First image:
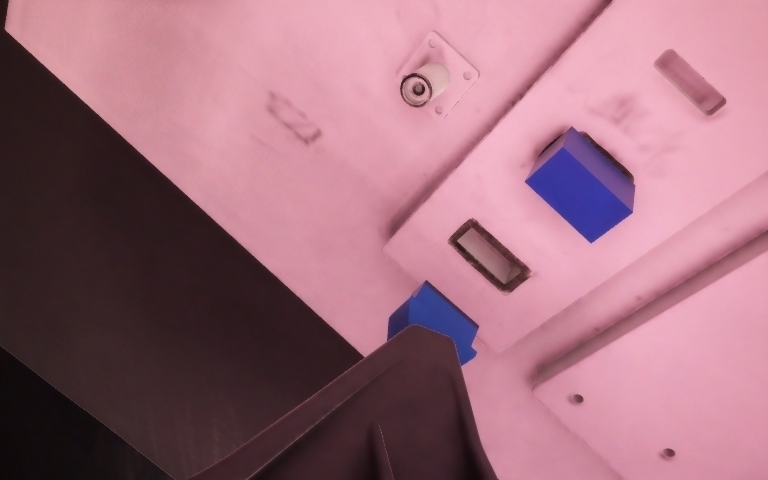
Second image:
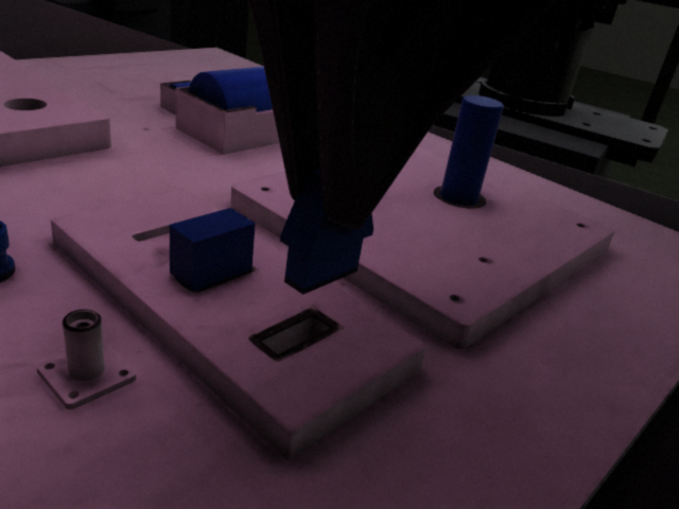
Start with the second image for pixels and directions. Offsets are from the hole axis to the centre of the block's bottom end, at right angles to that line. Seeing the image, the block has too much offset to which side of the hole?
The right
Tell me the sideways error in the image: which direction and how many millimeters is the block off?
Right, 4 mm
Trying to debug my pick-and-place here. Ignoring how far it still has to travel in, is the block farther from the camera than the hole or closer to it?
Closer
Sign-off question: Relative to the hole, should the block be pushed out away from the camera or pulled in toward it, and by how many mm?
Out away from the camera, 6 mm
